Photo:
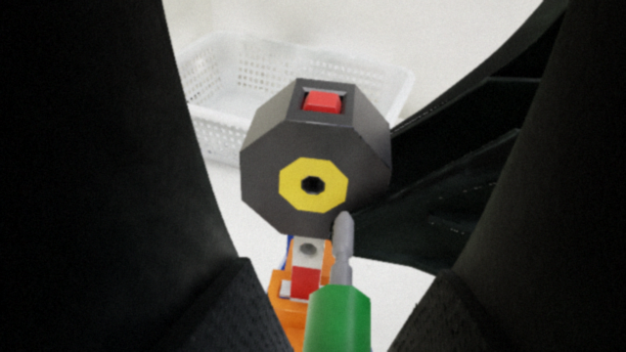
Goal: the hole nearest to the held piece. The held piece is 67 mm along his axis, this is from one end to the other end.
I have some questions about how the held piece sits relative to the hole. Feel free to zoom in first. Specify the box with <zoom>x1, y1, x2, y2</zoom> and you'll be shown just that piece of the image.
<zoom>280, 140, 420, 280</zoom>
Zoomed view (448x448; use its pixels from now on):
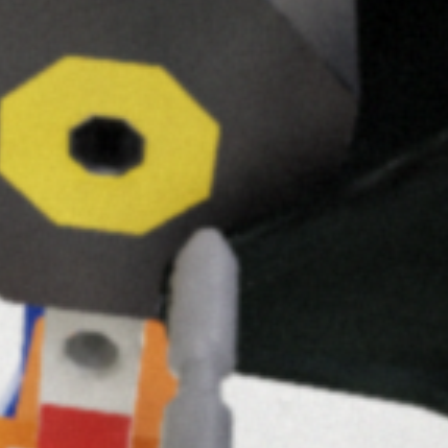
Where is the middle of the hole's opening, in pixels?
(106,148)
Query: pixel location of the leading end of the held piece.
(208,238)
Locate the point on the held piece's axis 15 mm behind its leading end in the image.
(201,352)
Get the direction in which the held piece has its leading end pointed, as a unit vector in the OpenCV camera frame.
[0.09, -0.61, 0.79]
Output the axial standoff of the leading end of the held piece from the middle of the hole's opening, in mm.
11
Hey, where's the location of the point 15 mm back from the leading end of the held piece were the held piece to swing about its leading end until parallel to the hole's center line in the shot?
(200,353)
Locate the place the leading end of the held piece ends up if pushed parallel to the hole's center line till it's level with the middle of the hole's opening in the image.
(212,166)
